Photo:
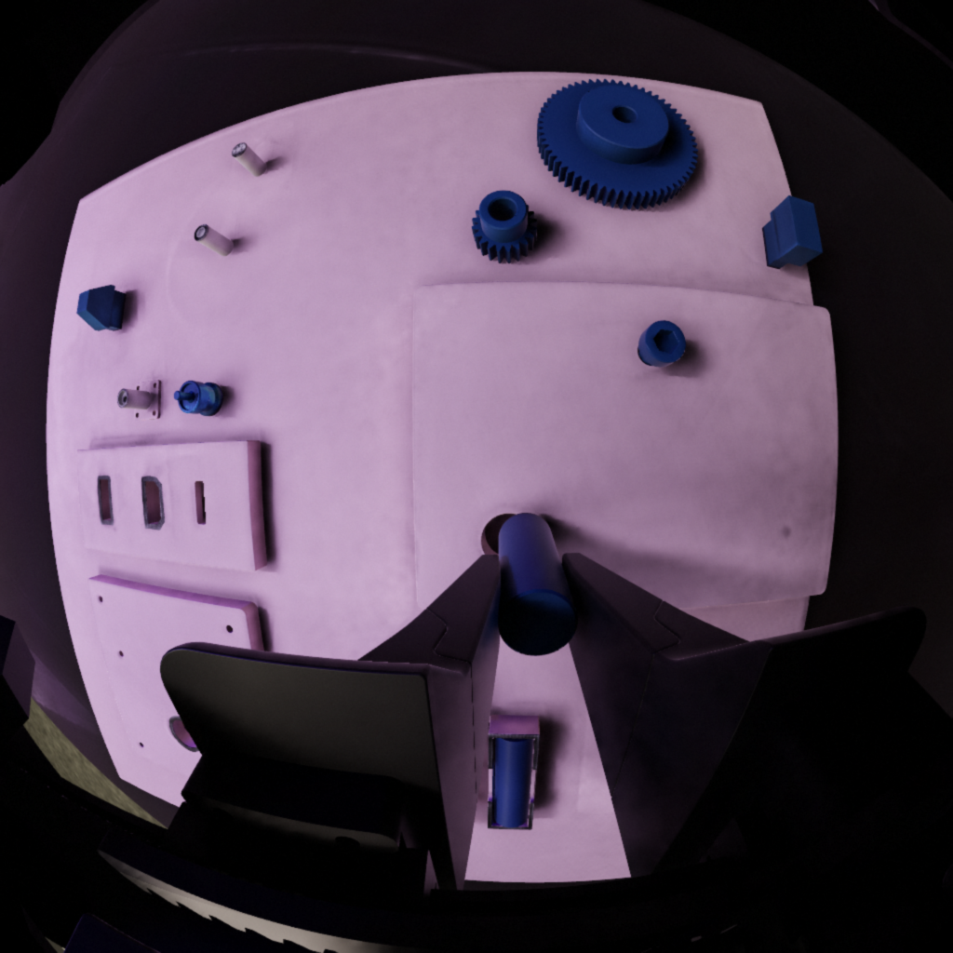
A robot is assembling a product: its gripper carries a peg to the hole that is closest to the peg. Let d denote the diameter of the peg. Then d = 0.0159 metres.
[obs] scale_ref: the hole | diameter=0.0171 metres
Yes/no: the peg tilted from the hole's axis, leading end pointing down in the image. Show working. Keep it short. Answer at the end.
Leading end at (525, 537)
30 mm back along its center line: (531, 582)
If it were straight, that would be at (526, 563)
The difference has a component of 19.0 px down in the image
At about 4.06 px/mm, that's 19.0 / 4.06 = 4.7 mm
Its rear end leans asin(4.7 / 30) = 9° that way, so its leading end points up in the image
=> no
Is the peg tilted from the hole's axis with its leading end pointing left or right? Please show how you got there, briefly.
Leading end at (525, 537)
30 mm back along its center line: (531, 582)
If it were straight, that would be at (526, 563)
The difference has a component of 6.1 px right
At about 4.25 px/mm, that's 6.1 / 4.25 = 1.4 mm
Its rear end leans asin(1.4 / 30) = 3° that way, so its leading end points left
=> left
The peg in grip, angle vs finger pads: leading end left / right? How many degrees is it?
right, 1°
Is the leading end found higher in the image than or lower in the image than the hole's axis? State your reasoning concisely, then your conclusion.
Leading end at (525, 537), hole at (509, 541)
Gap along the axis ≈ 4.4 mm
Pushed straight in, it lands at (524, 534)
Its miss has a component of 6.7 px up in the image
Scale that way ≈ 3.16 px/mm
Offset = 6.7 / 3.16 = 2.1 mm
=> higher
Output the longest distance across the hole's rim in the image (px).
56 px
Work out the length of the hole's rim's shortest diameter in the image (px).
54 px
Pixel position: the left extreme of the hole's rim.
(481, 540)
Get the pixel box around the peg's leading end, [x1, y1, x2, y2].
[498, 512, 551, 561]
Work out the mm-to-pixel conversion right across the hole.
3.2
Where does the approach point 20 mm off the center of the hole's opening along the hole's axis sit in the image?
(507, 556)
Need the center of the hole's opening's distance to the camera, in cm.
13.9 cm
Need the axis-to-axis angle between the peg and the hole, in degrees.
9°
